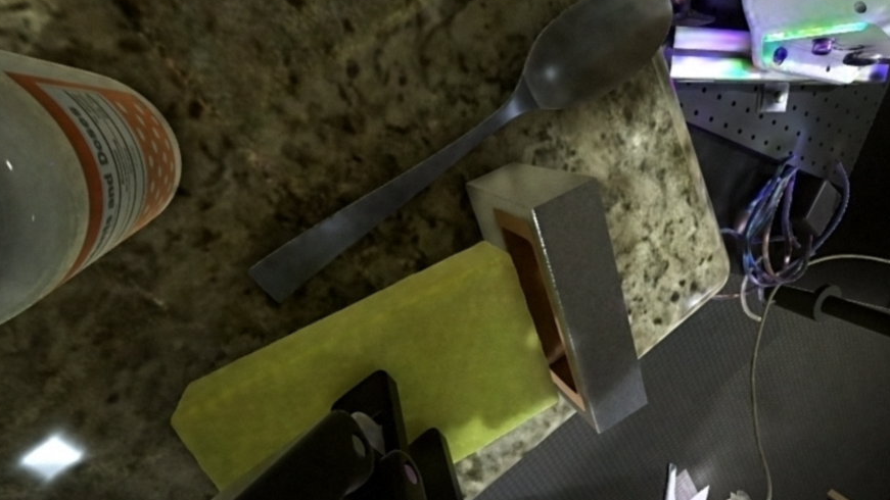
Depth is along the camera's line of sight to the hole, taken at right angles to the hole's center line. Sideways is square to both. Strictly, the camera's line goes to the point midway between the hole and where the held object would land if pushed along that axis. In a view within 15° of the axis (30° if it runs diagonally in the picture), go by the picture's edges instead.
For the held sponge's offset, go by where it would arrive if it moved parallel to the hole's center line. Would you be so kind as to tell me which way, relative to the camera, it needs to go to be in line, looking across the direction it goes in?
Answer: Toward the camera
